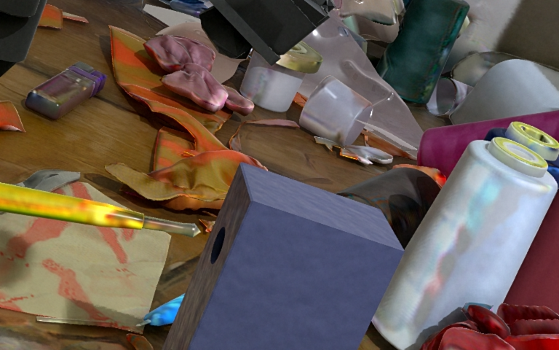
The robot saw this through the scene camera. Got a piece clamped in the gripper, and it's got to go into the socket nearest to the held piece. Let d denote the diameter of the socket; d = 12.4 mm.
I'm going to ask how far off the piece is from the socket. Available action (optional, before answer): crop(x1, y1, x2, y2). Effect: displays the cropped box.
crop(120, 140, 290, 310)
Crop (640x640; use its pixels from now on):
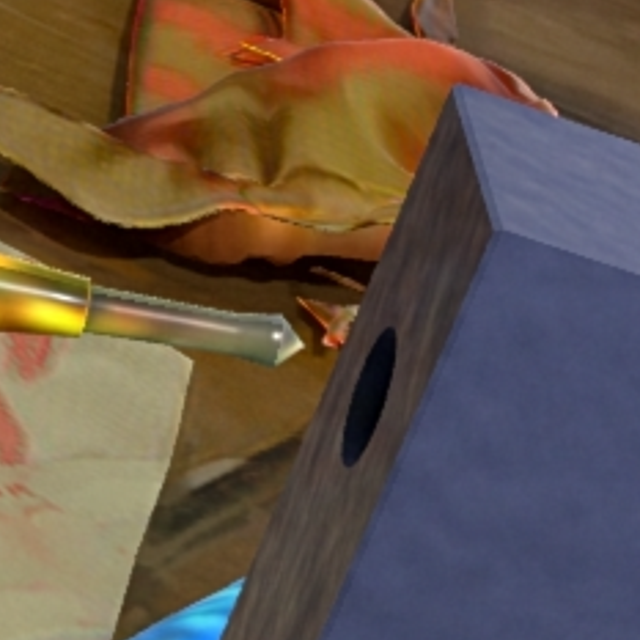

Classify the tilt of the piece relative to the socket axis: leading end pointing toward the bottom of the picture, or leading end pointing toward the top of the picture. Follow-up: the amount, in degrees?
up, 8 deg

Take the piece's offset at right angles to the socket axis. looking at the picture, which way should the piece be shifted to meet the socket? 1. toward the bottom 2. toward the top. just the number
1

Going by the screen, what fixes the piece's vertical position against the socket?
Bring it lower

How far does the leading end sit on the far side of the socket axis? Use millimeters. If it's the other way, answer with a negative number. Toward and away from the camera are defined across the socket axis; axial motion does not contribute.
-1.5

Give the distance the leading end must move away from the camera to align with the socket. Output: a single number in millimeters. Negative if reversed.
1.5

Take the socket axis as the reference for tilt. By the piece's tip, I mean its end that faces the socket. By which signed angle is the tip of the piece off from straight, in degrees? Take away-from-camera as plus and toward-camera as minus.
-5°

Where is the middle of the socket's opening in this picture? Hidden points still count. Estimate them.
(369, 397)

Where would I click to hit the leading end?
(304, 346)

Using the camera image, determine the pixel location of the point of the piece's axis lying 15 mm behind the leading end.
(126, 315)

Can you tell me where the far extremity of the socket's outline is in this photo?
(353, 392)

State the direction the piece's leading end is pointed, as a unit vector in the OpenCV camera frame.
[0.97, 0.18, 0.18]

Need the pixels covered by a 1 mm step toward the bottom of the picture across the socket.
11.9

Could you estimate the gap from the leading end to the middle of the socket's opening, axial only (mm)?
6.9 mm

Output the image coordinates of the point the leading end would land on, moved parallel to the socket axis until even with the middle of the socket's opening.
(381, 371)
